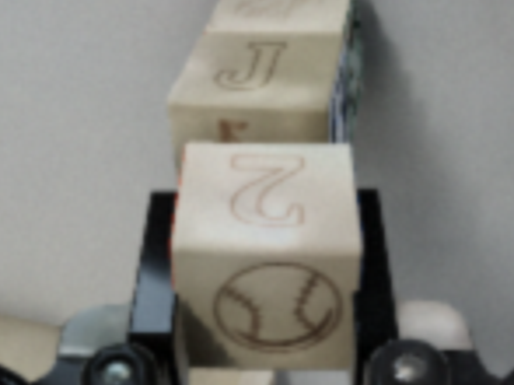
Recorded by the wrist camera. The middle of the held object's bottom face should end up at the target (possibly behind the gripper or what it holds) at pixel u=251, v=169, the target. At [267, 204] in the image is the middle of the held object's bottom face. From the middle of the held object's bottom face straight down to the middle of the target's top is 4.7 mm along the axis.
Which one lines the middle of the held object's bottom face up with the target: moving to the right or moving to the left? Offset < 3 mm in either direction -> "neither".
Left

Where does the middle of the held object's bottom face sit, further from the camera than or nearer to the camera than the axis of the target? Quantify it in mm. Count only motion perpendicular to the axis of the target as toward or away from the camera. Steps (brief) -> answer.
Leading end at [267, 204], target at [251, 169]
Gap along the axis ≈ 4.7 mm
Pushed straight on, it lands at [272, 190]
Its miss has a component of 13.4 px further from the camera
Scale that way ≈ 4.08 px/mm
Offset = 13.4 / 4.08 = 3.3 mm
Answer: Further, 3.3 mm

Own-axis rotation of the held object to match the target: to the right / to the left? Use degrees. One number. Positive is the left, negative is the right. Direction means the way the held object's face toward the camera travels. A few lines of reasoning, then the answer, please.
Across its leading end, its midline runs from [188, 202] to [347, 205]
Matched to the target, that would run from [188, 207] to [347, 200]
So it's rolled about 5° to the right
Answer: 5

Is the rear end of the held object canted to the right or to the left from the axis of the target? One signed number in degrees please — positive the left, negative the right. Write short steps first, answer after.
Leading end at [267, 204]
30 mm back along its center line: [266, 314]
If it were straight, that would be at [235, 311]
The difference has a component of 30.3 px to the right
At about 6.08 px/mm, that's 30.3 / 6.08 = 5.0 mm
Its rear end leans asin(5.0 / 30) = 10° that way, so its leading end points to the left
Answer: -10

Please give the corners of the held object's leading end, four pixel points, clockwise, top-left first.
[185, 138], [351, 140], [343, 263], [191, 261]

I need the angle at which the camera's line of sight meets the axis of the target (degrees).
37 degrees

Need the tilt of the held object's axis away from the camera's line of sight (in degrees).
38 degrees

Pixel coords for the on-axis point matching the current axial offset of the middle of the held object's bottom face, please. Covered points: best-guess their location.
[246, 183]
